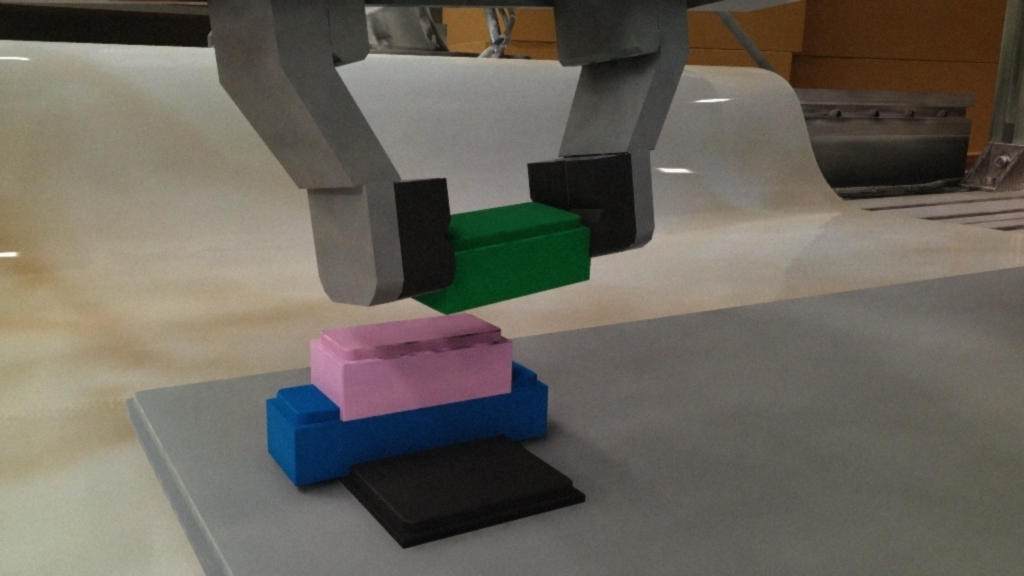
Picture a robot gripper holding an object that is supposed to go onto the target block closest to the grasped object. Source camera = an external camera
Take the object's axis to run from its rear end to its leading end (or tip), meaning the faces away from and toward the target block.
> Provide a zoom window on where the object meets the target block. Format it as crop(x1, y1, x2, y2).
crop(100, 6, 670, 576)
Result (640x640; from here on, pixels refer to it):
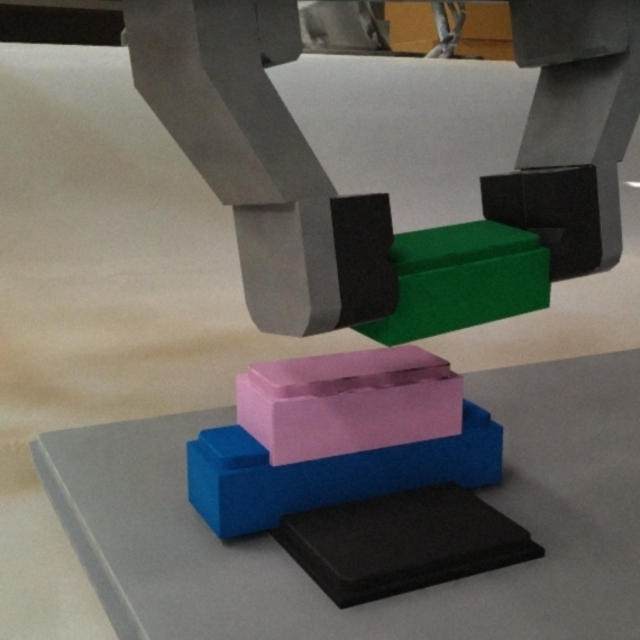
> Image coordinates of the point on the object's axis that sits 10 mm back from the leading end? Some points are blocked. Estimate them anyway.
(443, 249)
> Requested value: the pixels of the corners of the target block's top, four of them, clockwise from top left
(243, 363), (413, 343), (455, 363), (275, 387)
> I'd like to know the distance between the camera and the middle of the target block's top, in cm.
16.1 cm
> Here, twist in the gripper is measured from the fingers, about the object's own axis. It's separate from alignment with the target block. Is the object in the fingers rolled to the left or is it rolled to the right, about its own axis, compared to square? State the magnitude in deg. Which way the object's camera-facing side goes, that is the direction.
right, 1°
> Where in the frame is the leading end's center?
(441, 311)
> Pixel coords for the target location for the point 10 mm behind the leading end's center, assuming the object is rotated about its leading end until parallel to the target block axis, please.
(442, 248)
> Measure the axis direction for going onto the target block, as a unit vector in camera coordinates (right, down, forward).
[-0.02, 0.97, 0.22]
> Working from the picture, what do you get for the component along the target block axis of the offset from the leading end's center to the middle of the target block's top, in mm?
9 mm
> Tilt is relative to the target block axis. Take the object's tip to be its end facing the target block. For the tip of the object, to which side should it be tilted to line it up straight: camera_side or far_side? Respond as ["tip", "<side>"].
["tip", "camera_side"]
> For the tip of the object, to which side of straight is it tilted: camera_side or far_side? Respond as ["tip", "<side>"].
["tip", "far_side"]
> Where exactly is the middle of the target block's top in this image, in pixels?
(350, 363)
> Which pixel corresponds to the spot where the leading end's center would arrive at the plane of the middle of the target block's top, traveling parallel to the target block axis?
(440, 365)
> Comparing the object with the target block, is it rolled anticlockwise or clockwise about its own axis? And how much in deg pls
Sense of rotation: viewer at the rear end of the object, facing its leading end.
anticlockwise, 10°
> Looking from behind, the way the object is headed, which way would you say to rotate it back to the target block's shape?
Clockwise.
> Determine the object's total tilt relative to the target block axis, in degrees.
6°
